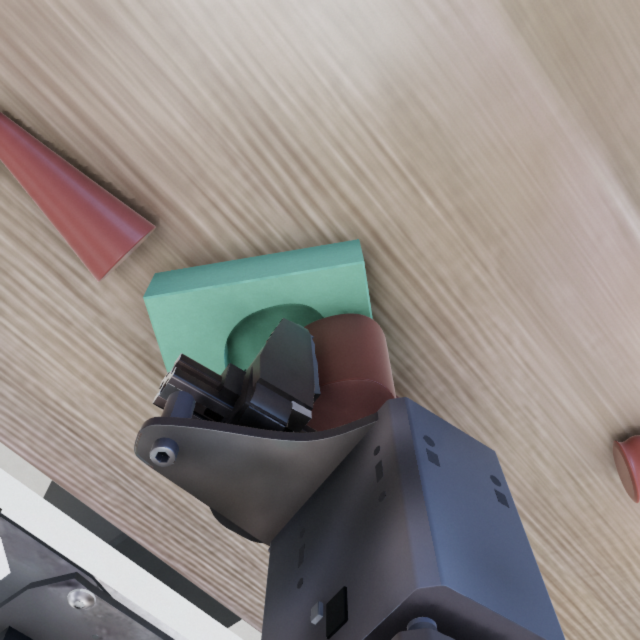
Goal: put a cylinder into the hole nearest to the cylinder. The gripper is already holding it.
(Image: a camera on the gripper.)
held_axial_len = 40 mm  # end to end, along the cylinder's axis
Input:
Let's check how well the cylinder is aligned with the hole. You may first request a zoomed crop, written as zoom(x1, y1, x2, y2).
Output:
zoom(150, 170, 530, 550)
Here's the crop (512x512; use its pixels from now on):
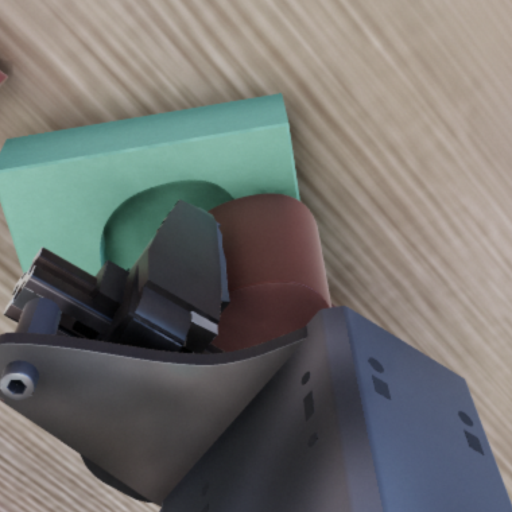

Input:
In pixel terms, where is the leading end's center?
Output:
(250, 262)

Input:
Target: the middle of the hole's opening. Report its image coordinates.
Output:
(173, 253)

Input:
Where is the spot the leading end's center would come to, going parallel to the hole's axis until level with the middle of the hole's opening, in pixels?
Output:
(249, 258)

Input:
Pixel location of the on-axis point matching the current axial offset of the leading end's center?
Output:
(173, 257)

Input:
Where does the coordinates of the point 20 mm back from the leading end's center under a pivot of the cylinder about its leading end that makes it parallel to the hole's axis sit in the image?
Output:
(254, 308)

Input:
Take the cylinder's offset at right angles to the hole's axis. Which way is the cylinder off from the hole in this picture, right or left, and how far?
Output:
Right, 19 mm

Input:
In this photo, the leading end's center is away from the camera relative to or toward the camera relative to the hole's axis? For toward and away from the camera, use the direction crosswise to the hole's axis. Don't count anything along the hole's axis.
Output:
Away
